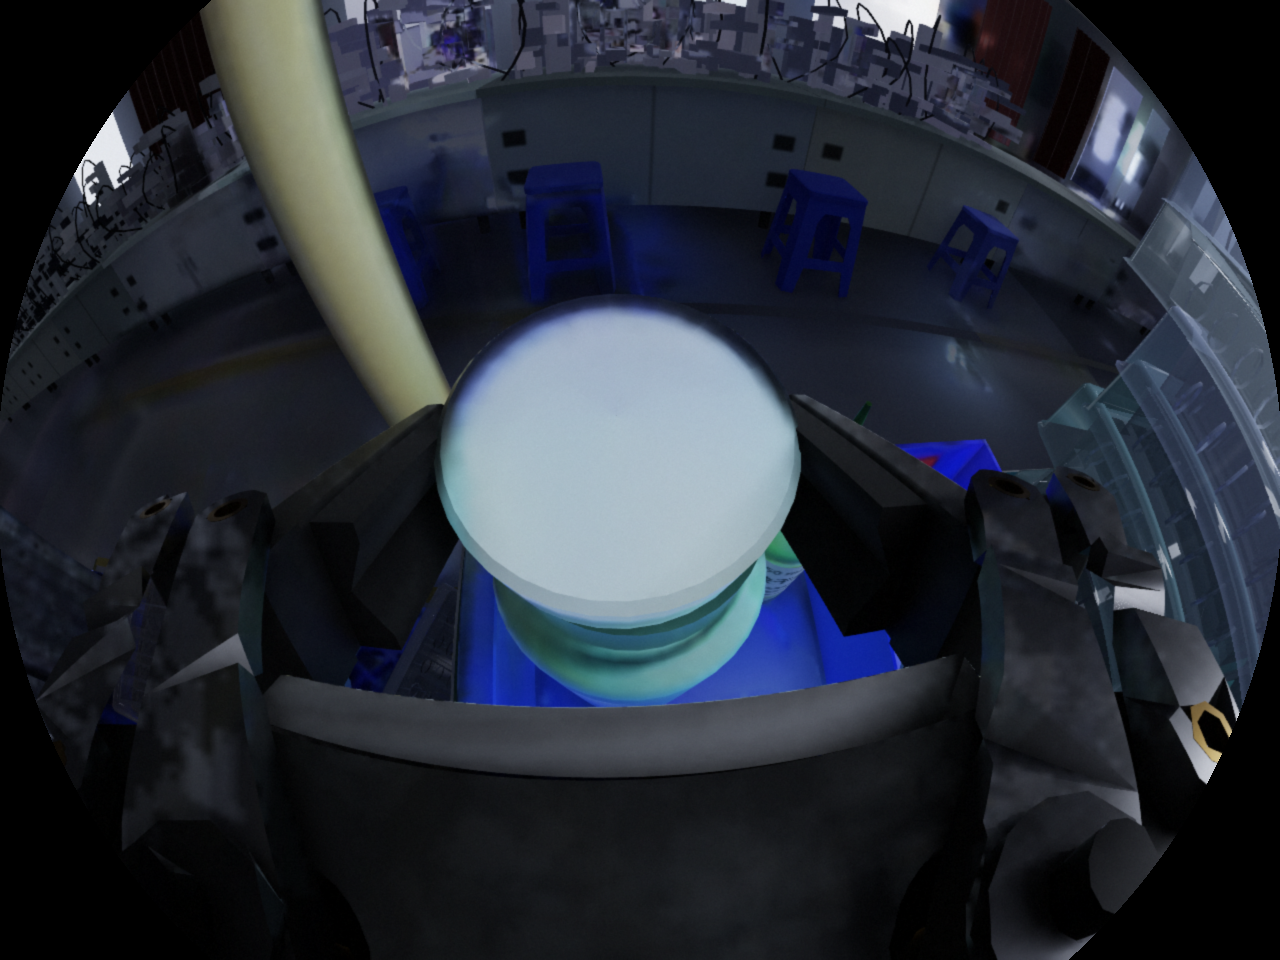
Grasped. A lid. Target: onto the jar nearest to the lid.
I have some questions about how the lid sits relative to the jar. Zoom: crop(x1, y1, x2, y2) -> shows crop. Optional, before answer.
crop(470, 300, 950, 780)
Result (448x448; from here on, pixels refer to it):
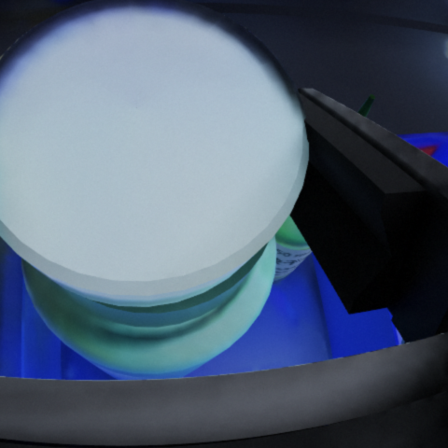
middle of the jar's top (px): (150, 183)
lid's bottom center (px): (138, 156)
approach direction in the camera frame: [-0.02, 0.53, 0.85]
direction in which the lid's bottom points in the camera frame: [-0.03, 0.42, 0.91]
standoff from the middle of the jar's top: 6 mm
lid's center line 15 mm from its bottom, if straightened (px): (136, 113)
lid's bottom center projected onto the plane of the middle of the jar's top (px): (138, 169)
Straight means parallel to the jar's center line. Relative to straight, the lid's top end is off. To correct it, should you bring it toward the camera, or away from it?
away
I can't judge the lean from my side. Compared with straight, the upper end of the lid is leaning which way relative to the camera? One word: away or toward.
toward
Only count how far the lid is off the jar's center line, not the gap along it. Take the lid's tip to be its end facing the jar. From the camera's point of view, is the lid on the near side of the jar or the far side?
The far side.
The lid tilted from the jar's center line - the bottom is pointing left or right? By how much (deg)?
0°
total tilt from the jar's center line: 7°
